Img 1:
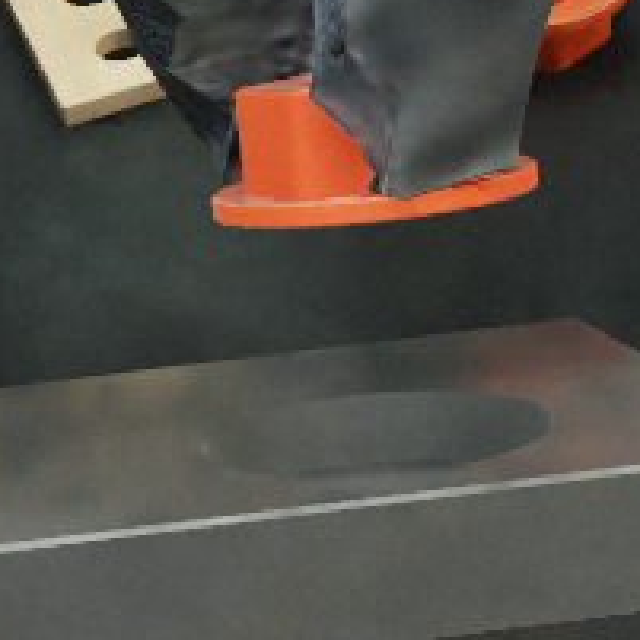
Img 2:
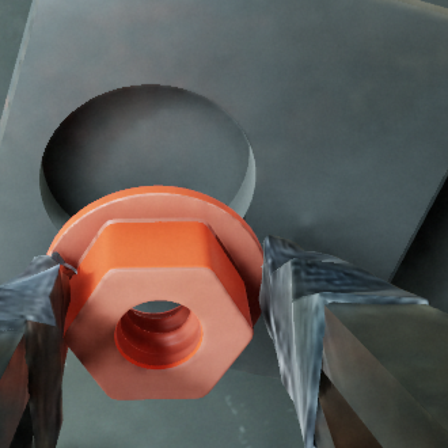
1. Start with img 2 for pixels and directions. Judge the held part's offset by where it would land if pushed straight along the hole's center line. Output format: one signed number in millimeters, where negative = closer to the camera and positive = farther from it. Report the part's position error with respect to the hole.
2.4

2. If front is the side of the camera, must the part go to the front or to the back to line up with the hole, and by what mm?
To the front, 2.4 mm.

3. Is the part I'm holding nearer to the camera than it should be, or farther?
It's farther than it should be.
